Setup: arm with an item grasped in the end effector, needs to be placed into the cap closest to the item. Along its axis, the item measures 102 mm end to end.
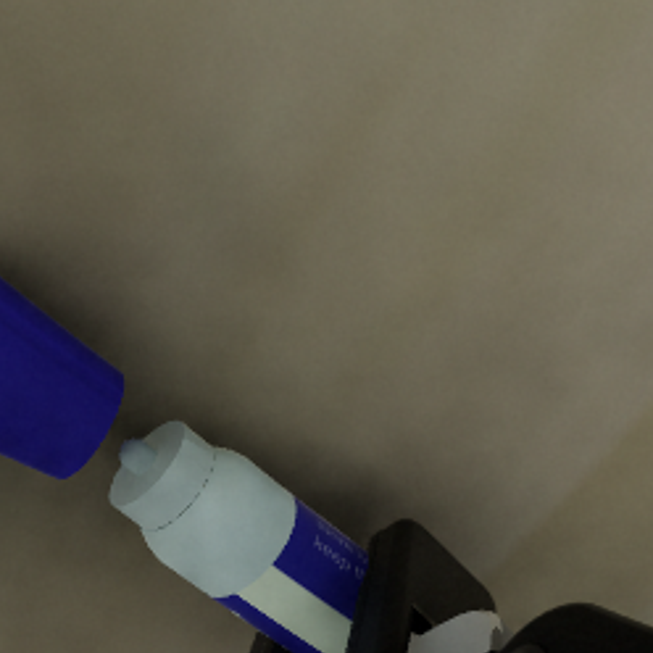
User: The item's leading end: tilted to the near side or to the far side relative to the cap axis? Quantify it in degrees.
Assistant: far side, 3°

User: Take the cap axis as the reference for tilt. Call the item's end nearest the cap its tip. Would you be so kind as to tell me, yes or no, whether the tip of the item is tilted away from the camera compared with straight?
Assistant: Yes

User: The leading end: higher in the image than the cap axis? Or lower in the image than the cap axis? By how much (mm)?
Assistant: 0.0 mm

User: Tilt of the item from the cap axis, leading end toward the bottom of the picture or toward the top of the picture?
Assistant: up

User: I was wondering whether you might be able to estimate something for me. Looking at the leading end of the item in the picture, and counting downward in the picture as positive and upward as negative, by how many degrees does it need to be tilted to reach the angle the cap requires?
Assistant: +10°
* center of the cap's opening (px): (86, 423)
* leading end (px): (123, 444)
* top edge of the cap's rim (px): (115, 374)
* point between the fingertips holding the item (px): (378, 607)
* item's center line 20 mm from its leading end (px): (239, 535)
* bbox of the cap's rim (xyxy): [54, 374, 120, 474]
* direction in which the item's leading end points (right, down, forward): [-0.69, -0.70, -0.18]
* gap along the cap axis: 5.4 mm
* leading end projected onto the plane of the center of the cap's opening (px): (86, 423)
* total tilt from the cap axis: 10°
